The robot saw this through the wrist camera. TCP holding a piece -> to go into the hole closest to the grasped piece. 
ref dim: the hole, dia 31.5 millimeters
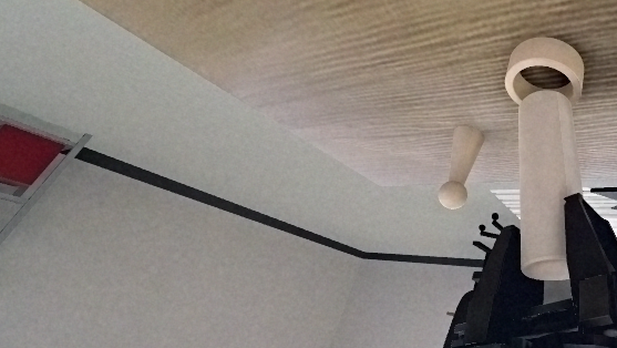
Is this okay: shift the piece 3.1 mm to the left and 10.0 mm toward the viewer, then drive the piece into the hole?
No. Tilt the piece's tail end 10.2° to the left and 7.2° away from the viewer, pivoting on its leading end. Then make that move, and push it straight in.
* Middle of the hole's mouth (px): (542, 89)
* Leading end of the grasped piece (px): (544, 110)
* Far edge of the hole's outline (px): (539, 108)
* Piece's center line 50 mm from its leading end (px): (550, 188)
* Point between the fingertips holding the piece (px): (555, 225)
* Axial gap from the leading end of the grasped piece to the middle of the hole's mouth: 5.3 mm
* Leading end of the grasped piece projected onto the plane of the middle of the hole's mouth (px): (546, 102)
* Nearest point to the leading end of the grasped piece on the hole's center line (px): (541, 97)
